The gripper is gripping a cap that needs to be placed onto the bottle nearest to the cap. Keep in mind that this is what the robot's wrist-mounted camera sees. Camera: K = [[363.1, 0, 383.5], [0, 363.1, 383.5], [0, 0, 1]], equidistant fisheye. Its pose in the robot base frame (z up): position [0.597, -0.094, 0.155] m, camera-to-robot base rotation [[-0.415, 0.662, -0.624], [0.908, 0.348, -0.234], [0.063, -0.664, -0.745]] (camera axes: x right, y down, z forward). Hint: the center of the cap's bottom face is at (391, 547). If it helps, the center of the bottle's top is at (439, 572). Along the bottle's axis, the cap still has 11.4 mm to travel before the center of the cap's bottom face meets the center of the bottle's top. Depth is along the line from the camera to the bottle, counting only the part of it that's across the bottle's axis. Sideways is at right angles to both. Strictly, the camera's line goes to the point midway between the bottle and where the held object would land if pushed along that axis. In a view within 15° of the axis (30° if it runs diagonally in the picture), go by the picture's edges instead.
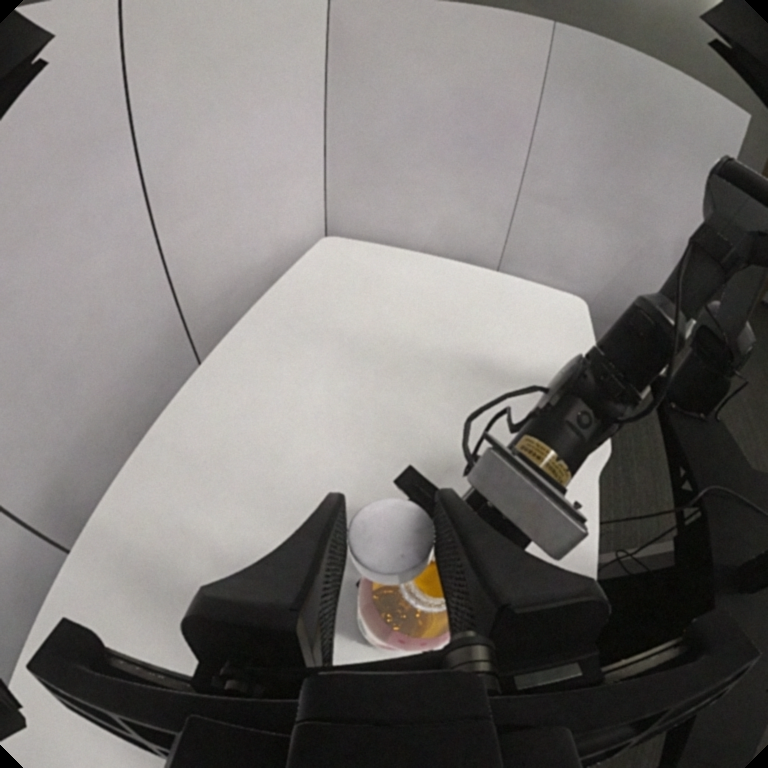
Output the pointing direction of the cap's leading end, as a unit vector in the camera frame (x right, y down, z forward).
[0.04, 0.76, 0.65]

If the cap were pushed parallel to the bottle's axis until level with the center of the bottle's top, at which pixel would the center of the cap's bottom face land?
(389, 555)

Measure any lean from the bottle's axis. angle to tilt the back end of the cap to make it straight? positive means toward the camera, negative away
+3°

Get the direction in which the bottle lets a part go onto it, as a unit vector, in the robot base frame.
[0.00, 0.00, -1.00]

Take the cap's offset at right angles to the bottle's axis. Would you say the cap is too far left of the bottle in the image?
Yes

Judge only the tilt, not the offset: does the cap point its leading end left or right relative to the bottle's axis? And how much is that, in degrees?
Right, 9°

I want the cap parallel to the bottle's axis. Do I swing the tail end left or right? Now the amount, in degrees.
Right, 9°

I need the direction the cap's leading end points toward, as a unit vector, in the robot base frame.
[0.08, 0.15, -0.99]

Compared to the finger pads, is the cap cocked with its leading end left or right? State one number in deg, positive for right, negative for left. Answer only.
1
